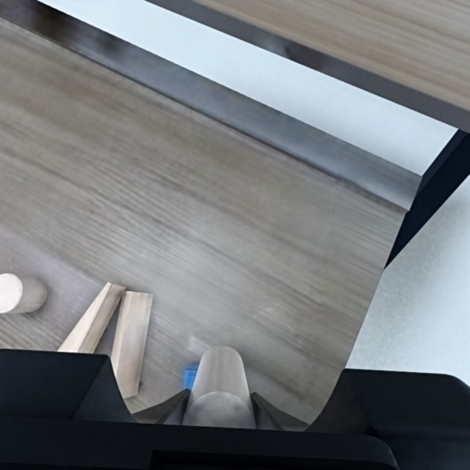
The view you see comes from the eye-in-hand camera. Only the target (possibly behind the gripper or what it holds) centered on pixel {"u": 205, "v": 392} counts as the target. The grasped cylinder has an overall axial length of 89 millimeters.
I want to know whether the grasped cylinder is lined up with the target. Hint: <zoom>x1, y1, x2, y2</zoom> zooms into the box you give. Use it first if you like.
<zoom>130, 280, 300, 450</zoom>
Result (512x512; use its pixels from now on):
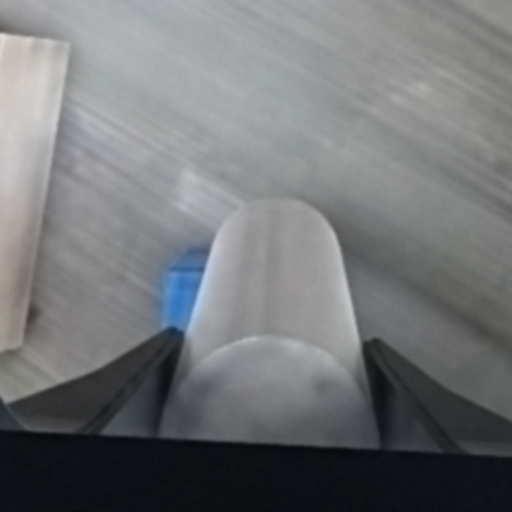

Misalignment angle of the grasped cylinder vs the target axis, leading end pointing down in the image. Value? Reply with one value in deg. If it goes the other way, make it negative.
-5.3

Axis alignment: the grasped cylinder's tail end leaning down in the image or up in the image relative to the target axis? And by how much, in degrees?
Down, 5.3°

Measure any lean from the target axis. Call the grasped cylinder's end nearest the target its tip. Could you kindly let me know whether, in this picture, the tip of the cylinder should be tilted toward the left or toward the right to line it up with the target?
The tip should be tilted toward the right.

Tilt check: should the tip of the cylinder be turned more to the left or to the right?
right

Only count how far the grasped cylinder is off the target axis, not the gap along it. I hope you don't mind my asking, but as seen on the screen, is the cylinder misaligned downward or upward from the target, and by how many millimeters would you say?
Upward, 16.5 mm

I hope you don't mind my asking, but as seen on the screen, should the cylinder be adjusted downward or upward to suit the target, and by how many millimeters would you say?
Downward, 16.5 mm
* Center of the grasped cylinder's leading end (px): (275,263)
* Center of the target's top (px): (226,339)
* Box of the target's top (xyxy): [159, 269, 292, 411]
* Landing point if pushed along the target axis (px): (277,259)
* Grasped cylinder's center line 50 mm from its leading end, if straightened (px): (252,317)
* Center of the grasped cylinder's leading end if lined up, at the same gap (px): (223,344)
